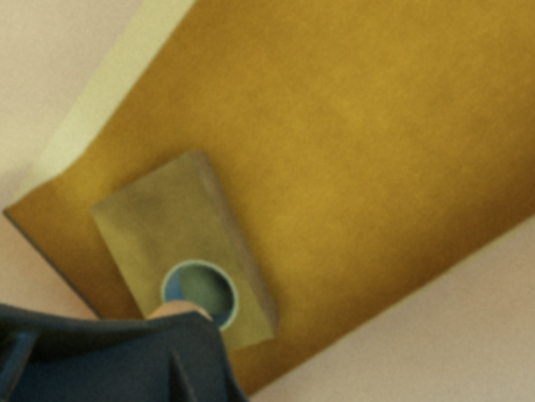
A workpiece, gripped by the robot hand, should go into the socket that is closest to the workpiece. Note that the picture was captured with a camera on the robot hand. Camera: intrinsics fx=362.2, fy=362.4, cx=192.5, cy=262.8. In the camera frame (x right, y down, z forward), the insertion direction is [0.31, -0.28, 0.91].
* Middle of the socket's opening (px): x=198, y=298
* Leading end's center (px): x=183, y=333
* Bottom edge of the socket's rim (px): x=198, y=331
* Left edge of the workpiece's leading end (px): x=150, y=328
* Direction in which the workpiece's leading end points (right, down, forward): [0.31, -0.27, 0.91]
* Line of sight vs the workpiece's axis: 33°
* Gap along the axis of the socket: 11.0 mm
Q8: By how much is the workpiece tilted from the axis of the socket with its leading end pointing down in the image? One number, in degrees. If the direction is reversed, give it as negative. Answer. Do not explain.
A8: 1
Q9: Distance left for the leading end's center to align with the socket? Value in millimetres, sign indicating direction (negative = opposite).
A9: -3.0
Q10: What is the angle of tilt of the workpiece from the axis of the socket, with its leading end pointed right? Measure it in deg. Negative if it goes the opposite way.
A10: 0
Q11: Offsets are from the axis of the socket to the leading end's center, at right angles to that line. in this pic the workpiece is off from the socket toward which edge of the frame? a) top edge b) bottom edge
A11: b
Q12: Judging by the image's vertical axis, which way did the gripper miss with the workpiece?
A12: Down
